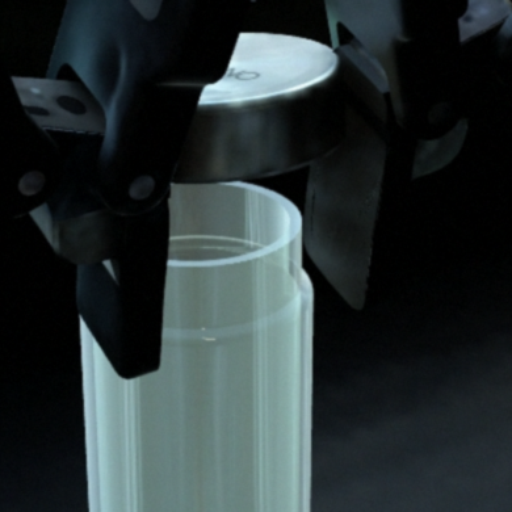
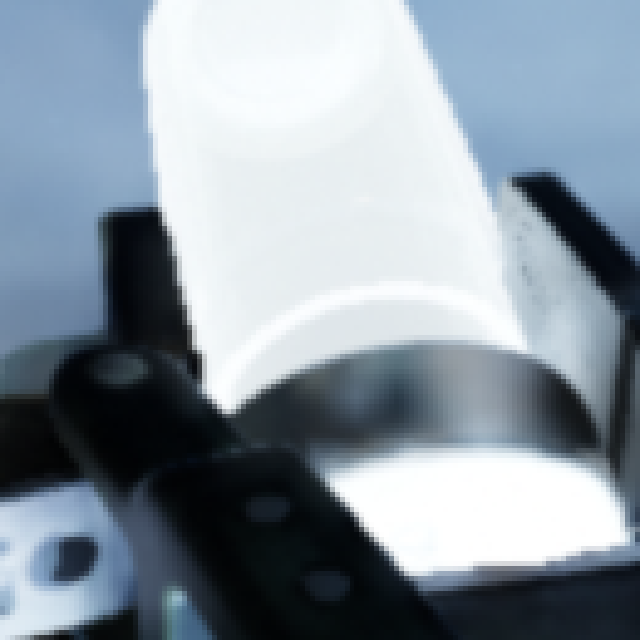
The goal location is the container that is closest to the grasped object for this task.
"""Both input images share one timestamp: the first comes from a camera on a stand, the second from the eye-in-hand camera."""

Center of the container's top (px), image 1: [195, 219]
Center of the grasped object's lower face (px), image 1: [219, 141]
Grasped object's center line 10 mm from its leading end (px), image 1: [215, 86]
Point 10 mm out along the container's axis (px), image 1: [194, 167]
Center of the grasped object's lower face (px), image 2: [386, 484]
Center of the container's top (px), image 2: [371, 413]
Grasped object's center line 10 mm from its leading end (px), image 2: [405, 564]
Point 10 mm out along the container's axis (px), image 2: [386, 476]
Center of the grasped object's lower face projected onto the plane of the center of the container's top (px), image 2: [361, 373]
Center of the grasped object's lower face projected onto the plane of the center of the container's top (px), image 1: [219, 230]
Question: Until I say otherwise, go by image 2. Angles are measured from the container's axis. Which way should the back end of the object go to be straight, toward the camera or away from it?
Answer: Toward the camera, by 6°.
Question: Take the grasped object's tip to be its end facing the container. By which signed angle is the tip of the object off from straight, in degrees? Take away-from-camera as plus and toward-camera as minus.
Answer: -6°
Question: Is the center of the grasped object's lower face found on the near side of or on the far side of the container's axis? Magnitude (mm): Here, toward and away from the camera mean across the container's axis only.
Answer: Near side, 6.5 mm
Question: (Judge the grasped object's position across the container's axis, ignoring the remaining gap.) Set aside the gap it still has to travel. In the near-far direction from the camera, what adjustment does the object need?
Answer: Move it farther from the camera.
